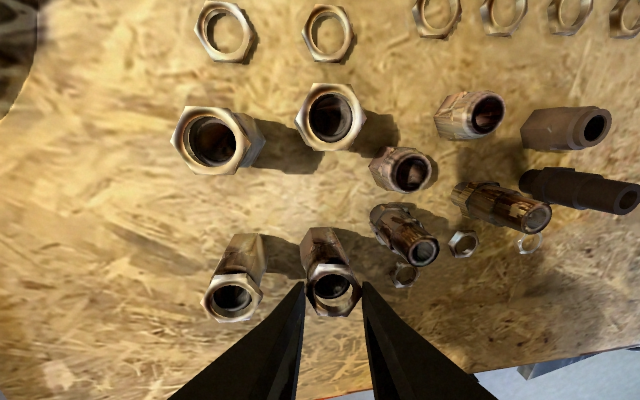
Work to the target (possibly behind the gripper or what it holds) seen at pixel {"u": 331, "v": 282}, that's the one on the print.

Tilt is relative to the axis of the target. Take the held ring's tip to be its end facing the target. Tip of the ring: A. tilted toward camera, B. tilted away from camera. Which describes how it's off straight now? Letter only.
B
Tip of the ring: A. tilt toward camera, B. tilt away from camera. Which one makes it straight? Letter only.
A
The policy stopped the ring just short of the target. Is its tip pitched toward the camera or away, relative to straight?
Its tip is pitched away from the camera.
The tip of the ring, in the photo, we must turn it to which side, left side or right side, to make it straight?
left
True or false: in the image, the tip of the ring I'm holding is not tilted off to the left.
True
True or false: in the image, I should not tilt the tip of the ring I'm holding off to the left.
False
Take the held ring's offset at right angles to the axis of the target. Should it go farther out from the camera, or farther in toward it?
Farther out from the camera, 2 mm.
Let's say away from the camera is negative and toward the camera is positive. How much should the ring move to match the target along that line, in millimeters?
-2 mm
